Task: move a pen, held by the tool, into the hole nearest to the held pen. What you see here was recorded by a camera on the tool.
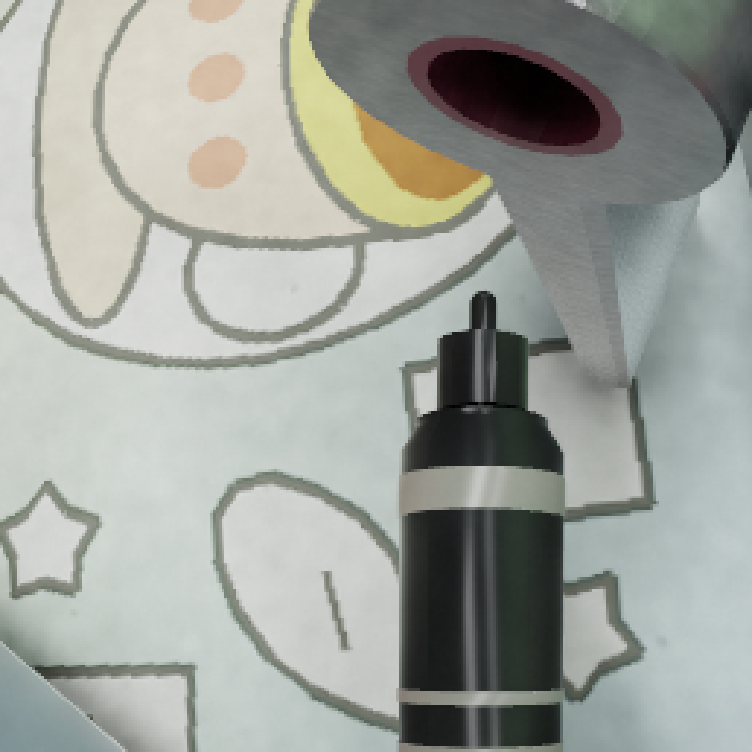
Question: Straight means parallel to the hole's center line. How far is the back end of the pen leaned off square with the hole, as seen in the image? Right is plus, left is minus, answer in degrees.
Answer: 19°

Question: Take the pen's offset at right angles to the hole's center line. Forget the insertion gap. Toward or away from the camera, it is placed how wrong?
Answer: Too far away from the camera

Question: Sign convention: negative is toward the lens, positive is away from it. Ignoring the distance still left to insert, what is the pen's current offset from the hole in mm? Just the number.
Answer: 7.4

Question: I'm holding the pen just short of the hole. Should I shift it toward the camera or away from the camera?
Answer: I should shift it toward the camera.

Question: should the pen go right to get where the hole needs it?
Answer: no
